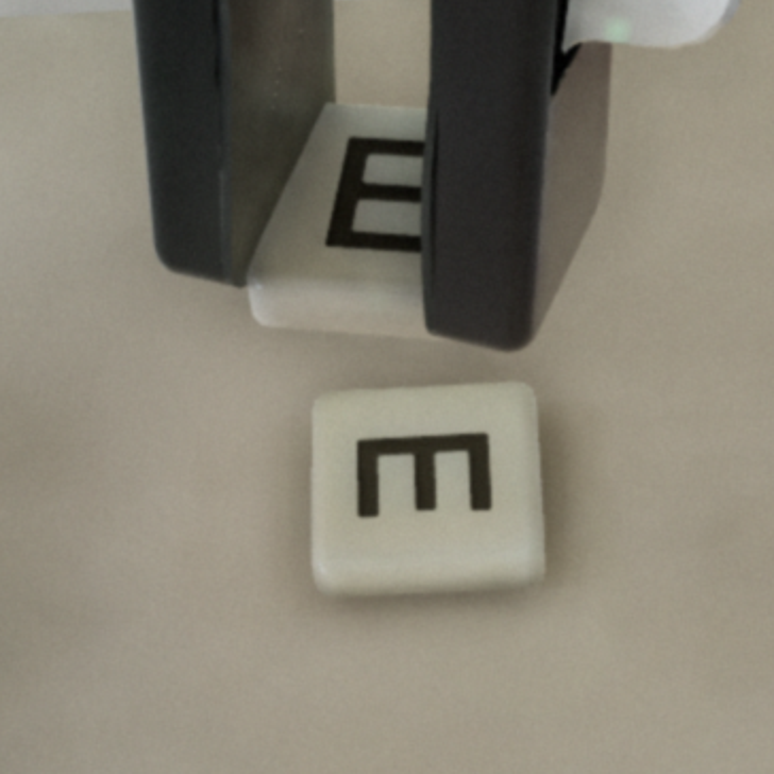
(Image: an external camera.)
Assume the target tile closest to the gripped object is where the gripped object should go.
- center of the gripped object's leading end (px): [393, 239]
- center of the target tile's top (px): [425, 471]
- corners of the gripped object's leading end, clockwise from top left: [293, 139], [534, 154], [501, 346], [248, 327]
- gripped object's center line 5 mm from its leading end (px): [389, 195]
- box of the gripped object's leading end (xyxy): [248, 139, 534, 346]
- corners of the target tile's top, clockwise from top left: [310, 386], [535, 374], [546, 561], [310, 573]
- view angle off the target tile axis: 36°
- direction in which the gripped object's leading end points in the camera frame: [0.10, 0.56, 0.82]

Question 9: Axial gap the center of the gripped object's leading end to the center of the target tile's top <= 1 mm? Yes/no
no
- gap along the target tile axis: 25.3 mm
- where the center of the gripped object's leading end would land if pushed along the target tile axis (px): [412, 435]

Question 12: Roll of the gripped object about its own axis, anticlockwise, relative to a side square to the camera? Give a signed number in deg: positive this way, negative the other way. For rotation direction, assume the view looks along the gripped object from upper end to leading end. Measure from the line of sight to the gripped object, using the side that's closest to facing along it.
-14

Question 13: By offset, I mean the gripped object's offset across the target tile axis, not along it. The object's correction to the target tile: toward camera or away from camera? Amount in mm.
Toward camera, 3.9 mm.

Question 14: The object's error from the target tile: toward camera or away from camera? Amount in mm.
Away from camera, 3.9 mm.

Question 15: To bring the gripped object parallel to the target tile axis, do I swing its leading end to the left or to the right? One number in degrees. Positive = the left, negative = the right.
0

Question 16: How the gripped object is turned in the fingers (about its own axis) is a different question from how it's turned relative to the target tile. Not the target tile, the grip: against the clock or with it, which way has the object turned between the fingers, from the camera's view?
against

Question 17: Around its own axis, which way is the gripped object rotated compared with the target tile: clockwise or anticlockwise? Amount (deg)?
10° clockwise

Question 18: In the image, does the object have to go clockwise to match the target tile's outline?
No.
